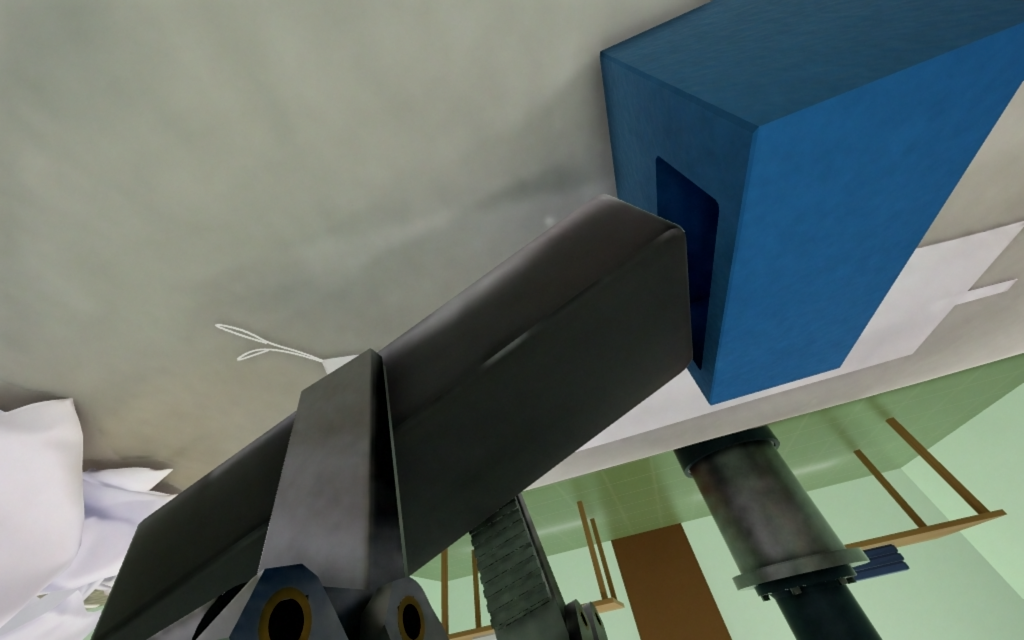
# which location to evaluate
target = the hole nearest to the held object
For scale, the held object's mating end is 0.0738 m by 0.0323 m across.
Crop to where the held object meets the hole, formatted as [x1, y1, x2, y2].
[300, 100, 750, 550]
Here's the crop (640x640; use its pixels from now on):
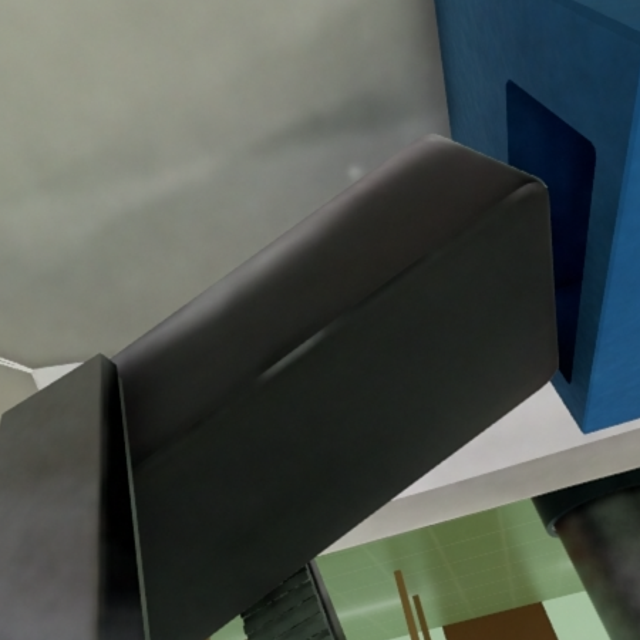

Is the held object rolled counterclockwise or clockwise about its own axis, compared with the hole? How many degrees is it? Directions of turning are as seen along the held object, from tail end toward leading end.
0°

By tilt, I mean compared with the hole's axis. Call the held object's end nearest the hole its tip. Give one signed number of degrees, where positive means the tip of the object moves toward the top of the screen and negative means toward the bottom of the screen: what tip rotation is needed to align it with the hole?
-17

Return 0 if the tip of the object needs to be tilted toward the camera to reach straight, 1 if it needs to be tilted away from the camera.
0
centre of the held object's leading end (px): (508, 260)
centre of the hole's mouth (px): (541, 248)
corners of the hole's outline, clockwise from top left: (505, 71), (597, 146), (570, 387), (513, 300)
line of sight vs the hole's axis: 71°
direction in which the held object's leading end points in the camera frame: [0.81, -0.58, 0.04]
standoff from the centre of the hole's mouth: 8.5 mm
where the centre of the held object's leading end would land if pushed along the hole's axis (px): (541, 249)
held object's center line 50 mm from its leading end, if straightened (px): (322, 325)
